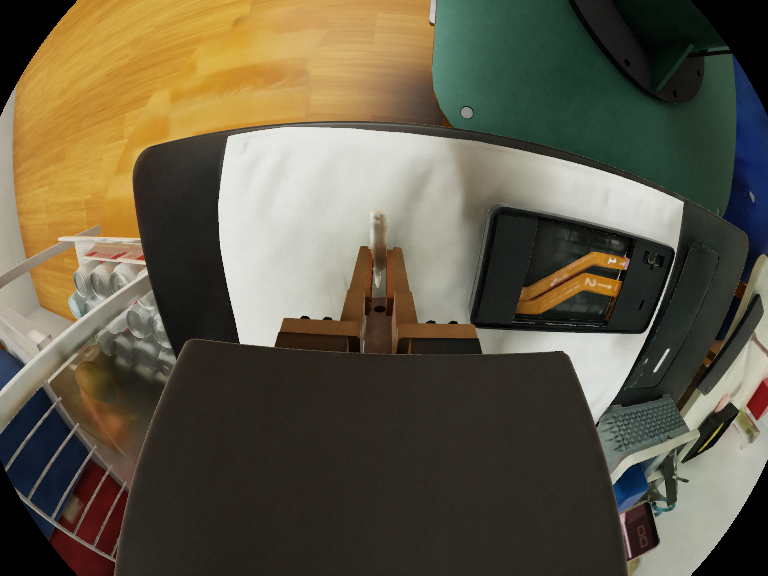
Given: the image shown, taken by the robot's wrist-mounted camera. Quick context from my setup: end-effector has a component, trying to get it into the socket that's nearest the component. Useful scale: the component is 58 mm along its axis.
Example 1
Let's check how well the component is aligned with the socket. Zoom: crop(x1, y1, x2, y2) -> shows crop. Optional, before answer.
crop(320, 250, 420, 350)
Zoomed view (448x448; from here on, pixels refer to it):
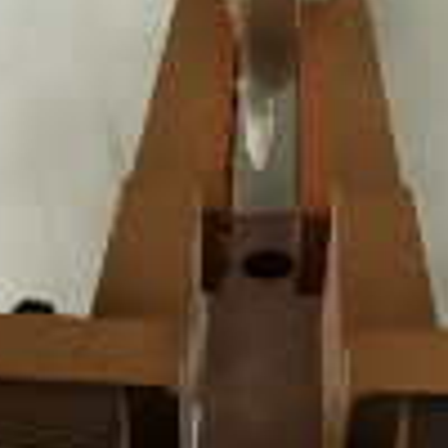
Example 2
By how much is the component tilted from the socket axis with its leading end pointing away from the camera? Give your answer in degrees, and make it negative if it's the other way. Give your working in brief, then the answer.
If it were straight, the component would be seen about 41° from end-on
It's seen about 34° from end-on
Its tail end leans 41 - 34 = 7° toward the camera, so its leading end points away from the camera
Answer: +7
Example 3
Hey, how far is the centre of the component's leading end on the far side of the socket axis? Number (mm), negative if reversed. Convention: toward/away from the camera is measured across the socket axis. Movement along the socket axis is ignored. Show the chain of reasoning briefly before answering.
Leading end at (258, 166), socket at (267, 265)
Gap along the axis ≈ 9.1 mm
Pushed straight in, it lands at (266, 210)
Its miss has a component of 54.0 px away from the camera
Scale that way ≈ 5.96 px/mm
Offset = 54.0 / 5.96 = 9.1 mm
Answer: +9.1
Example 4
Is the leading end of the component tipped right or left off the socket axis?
Left
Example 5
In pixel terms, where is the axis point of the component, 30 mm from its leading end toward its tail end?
(260, 15)
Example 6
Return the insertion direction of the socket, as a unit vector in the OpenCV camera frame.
[0.10, 0.64, 0.76]
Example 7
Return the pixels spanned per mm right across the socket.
7.6
